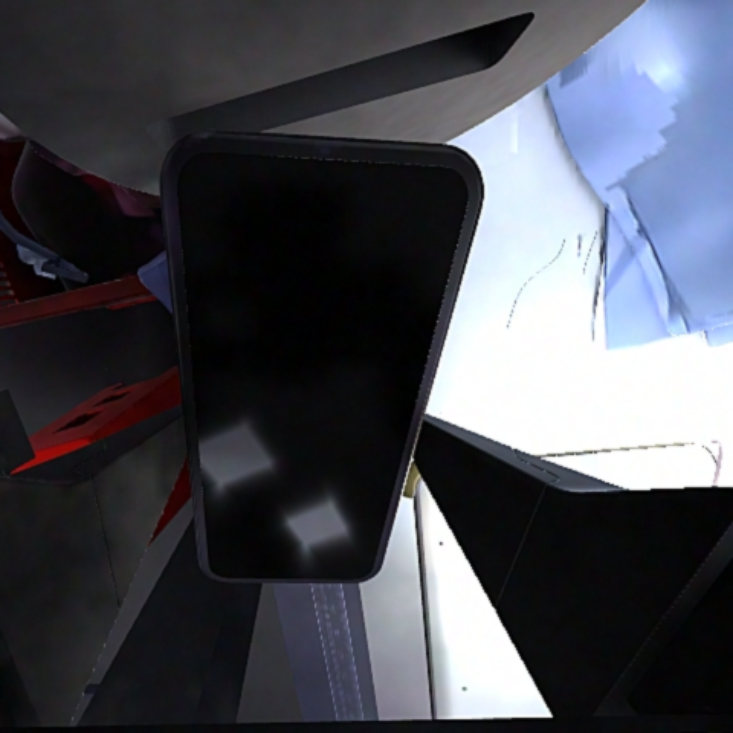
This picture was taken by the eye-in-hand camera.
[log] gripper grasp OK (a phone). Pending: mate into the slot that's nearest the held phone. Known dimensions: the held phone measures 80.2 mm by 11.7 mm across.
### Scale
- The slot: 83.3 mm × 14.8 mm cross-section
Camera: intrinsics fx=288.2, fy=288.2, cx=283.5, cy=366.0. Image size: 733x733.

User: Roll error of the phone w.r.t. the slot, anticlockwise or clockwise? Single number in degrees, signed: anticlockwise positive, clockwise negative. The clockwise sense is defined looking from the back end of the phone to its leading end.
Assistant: -6

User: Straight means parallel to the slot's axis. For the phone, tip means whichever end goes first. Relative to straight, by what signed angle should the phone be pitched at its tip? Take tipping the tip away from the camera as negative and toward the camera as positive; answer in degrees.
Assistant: -7°

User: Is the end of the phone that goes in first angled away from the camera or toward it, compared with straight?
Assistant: toward

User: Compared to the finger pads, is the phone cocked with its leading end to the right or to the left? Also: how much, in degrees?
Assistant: 0 deg

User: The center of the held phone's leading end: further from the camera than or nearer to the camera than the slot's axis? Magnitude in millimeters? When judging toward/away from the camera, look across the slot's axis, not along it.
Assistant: 1 mm further

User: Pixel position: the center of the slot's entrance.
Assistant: (321, 96)

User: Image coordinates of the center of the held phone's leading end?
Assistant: (326, 141)

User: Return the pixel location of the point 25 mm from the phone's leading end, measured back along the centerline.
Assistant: (317, 252)

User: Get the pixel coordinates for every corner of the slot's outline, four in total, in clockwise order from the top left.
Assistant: (140, 126), (543, 7), (495, 67), (171, 156)

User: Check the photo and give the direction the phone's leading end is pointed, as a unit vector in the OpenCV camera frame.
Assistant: [0.05, -0.92, -0.39]

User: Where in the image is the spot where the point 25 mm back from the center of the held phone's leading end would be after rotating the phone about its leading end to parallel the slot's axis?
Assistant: (340, 249)

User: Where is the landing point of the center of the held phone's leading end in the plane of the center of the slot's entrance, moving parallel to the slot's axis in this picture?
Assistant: (320, 98)

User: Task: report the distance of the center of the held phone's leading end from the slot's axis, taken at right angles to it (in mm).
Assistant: 1
